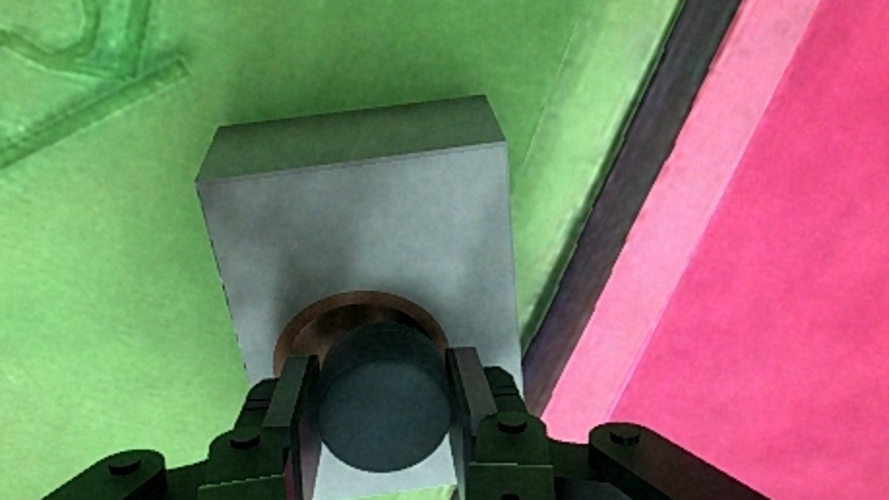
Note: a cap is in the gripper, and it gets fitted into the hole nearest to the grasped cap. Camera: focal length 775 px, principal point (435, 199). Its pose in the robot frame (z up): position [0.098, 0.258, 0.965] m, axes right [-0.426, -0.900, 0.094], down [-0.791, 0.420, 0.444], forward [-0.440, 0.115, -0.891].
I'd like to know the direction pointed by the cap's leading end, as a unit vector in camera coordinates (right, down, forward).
[-0.09, -0.34, 0.94]
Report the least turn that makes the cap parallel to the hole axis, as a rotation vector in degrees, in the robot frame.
[-3, -6, 0]
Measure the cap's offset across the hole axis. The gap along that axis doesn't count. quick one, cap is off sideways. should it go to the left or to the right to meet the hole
to the left
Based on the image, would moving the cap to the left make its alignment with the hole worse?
No
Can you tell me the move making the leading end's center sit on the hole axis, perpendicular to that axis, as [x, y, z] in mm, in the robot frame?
[2.5, 4.0, 0.0]
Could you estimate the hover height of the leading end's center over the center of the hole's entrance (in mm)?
4 mm
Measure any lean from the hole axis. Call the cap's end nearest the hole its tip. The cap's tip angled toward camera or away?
away
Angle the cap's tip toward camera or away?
toward
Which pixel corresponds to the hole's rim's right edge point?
(436, 361)
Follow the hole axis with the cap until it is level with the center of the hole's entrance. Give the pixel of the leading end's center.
(382, 365)
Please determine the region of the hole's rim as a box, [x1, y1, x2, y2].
[287, 303, 435, 421]
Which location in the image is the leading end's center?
(382, 375)
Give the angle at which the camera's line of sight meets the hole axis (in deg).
38 degrees
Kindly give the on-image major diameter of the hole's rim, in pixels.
148 px
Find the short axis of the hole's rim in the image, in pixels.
117 px
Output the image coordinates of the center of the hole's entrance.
(362, 364)
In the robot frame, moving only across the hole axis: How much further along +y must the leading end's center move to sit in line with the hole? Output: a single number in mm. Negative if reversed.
4
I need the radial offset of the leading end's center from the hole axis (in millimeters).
5 mm
